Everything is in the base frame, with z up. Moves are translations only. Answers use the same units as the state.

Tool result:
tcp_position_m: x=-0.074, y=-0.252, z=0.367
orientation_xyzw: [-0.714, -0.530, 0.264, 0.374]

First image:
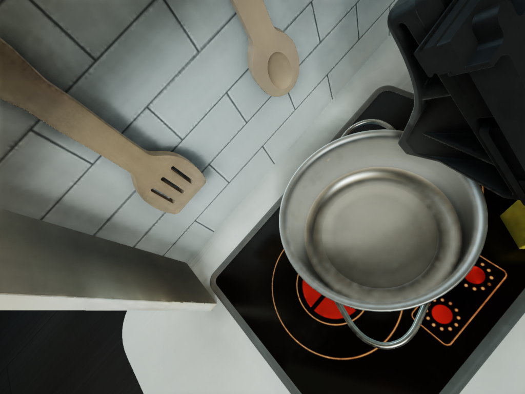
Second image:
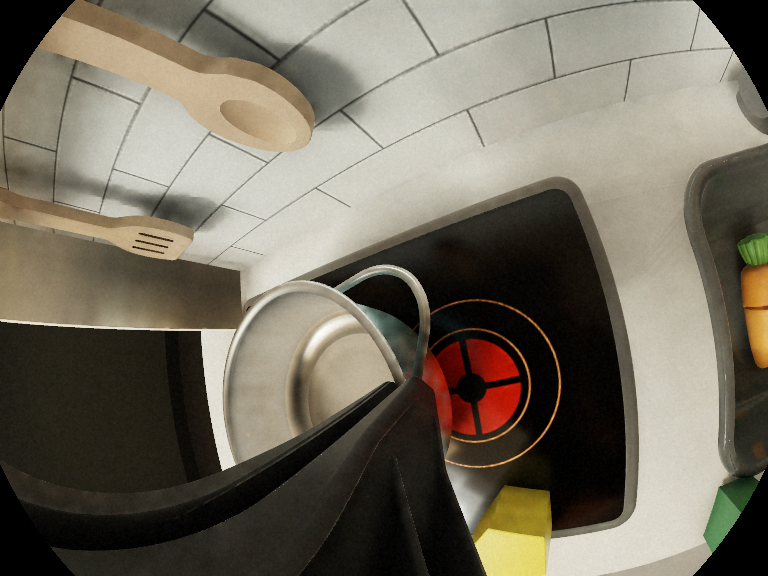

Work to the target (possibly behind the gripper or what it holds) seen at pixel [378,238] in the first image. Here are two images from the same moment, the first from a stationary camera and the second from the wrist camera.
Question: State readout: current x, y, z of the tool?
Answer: x=-0.074, y=-0.252, z=0.367

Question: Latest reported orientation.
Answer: [-0.714, -0.530, 0.264, 0.374]
